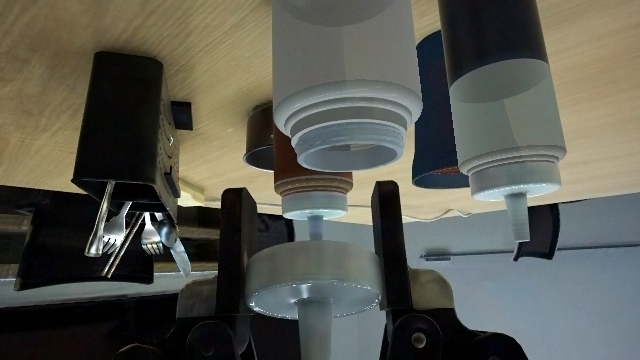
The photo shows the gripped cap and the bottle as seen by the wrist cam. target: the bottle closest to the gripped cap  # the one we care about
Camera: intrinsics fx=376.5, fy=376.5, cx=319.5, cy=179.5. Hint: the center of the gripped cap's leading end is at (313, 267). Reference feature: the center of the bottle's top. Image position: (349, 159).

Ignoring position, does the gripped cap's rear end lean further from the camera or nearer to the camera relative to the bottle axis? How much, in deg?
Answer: 20° nearer

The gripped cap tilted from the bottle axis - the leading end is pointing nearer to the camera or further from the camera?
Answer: Further

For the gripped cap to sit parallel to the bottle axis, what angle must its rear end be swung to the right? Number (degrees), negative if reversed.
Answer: 0
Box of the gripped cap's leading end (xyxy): [246, 239, 380, 288]
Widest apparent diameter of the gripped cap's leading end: 134 px
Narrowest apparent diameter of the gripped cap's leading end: 49 px
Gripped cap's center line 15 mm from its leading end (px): (315, 319)
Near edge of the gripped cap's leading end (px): (308, 239)
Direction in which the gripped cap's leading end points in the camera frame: [-0.03, -0.83, 0.56]
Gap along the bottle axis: 33.5 mm
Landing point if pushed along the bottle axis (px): (309, 160)
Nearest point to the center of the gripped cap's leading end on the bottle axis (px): (356, 265)
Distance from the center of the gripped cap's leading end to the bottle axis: 13.0 mm
